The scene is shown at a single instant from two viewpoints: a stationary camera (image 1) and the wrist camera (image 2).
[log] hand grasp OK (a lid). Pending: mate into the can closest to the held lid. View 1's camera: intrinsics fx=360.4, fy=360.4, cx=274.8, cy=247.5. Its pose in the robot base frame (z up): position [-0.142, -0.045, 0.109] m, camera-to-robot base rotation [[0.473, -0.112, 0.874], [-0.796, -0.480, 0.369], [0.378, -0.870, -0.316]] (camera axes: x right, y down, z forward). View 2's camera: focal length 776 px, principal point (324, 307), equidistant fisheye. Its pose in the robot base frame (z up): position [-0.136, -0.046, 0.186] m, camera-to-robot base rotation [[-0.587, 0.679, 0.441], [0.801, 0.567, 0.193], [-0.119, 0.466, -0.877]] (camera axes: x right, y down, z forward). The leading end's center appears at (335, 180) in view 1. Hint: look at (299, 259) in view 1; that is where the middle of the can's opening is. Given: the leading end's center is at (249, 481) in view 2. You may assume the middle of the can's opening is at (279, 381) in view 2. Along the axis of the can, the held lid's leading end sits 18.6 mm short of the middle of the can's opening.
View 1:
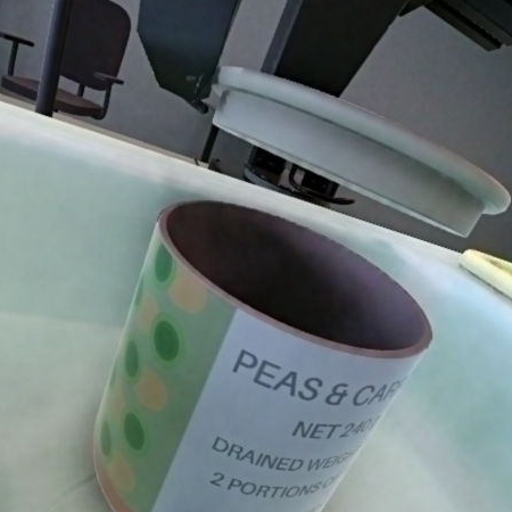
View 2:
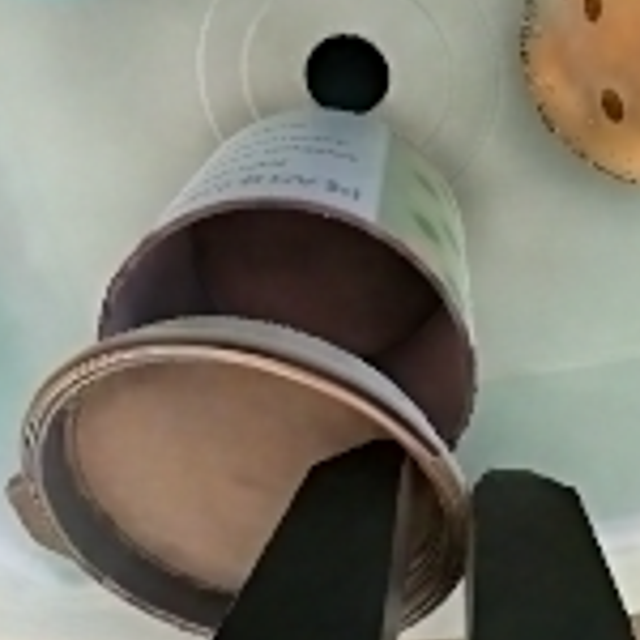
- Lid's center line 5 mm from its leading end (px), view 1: (345, 158)
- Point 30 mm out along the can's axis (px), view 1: (359, 129)
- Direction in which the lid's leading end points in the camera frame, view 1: [-0.40, 0.89, 0.22]
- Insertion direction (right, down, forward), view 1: [-0.38, 0.87, 0.32]
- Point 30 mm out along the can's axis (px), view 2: (241, 507)
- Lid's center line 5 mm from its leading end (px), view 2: (241, 506)
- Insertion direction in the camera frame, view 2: [0.12, -0.47, 0.88]
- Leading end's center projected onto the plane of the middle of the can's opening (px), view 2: (271, 408)
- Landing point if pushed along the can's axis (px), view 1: (301, 252)

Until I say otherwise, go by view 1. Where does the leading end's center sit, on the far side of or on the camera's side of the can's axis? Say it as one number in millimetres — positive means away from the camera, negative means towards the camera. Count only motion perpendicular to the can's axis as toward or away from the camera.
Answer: 6

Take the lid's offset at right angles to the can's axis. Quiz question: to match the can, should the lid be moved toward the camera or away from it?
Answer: Toward it

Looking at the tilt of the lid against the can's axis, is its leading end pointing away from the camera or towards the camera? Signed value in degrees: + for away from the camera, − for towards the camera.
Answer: -6.0

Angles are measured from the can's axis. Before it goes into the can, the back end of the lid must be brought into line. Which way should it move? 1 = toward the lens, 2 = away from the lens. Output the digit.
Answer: 1
